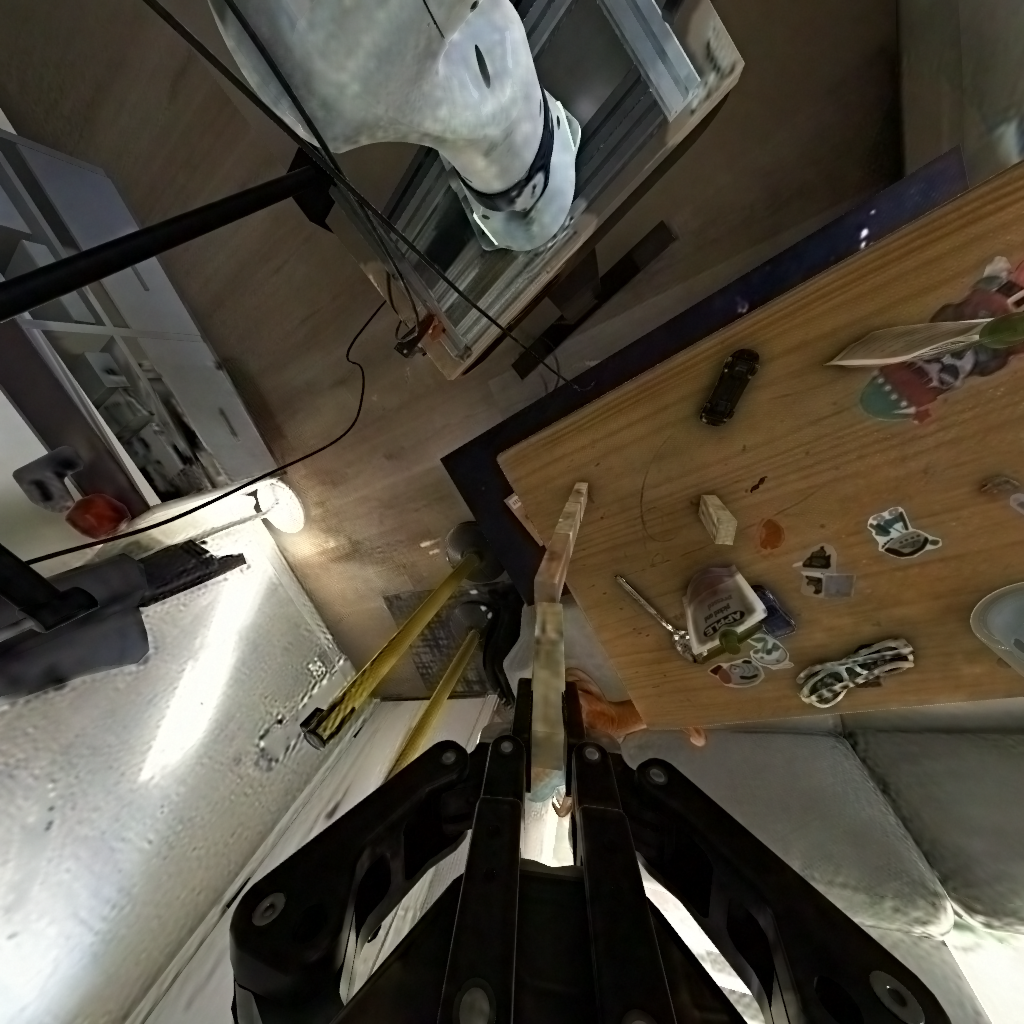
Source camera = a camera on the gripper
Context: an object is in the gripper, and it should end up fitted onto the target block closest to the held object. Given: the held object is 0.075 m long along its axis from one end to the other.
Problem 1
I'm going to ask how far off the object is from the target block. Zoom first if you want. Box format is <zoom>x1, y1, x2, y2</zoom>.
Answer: <zoom>420, 580, 640, 800</zoom>
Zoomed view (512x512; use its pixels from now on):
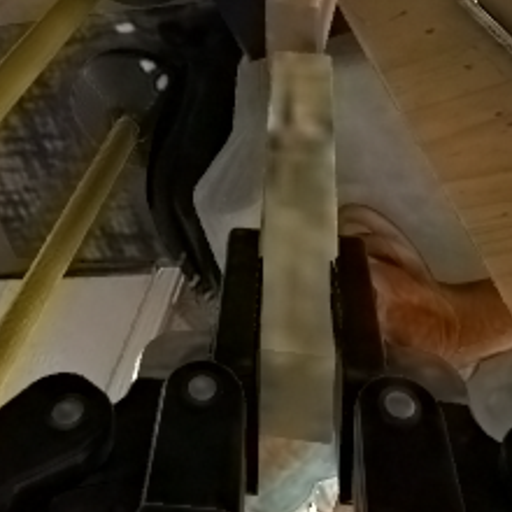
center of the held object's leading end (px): [299, 89]
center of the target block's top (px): [291, 40]
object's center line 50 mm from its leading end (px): [297, 263]
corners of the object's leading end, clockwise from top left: [272, 49], [331, 53], [325, 127], [269, 123]
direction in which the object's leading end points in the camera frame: [0.11, -0.41, 0.91]
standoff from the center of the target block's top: 19.1 mm
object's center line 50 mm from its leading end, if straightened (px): [252, 250]
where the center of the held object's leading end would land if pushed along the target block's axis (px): [312, 45]

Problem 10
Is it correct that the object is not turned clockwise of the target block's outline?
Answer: No

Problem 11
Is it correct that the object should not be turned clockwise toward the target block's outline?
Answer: Yes

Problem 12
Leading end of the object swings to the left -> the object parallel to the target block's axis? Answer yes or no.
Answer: no
